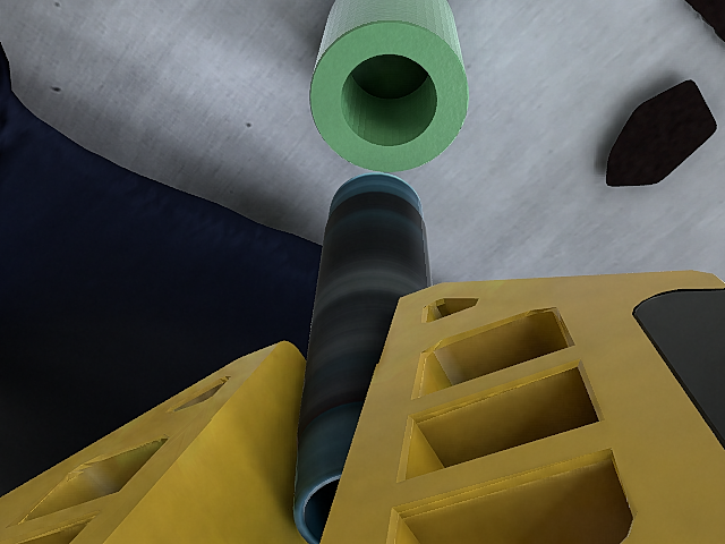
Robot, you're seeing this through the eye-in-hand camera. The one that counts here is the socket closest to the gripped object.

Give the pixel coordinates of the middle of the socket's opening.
(388, 101)
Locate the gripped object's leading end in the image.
(376, 213)
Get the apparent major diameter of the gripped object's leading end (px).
93
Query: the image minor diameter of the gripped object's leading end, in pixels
81
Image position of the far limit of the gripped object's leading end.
(374, 253)
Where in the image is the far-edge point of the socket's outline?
(386, 146)
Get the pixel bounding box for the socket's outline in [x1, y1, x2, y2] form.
[340, 54, 437, 146]
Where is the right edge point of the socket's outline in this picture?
(437, 103)
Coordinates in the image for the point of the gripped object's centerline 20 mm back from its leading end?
(374, 287)
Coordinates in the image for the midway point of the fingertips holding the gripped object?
(362, 353)
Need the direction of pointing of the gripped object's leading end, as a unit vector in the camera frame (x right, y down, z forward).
[0.02, -0.57, 0.82]
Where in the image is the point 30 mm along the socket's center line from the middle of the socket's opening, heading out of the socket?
(386, 175)
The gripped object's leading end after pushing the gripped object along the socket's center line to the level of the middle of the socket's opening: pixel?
(380, 132)
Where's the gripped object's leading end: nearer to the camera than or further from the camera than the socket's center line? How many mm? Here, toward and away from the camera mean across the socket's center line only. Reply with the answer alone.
6.3 mm further
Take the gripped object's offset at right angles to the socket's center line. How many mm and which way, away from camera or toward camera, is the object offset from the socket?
6.3 mm away from the camera.
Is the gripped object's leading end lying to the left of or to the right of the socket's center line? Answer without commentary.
left
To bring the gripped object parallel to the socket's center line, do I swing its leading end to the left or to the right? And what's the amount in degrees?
1° right
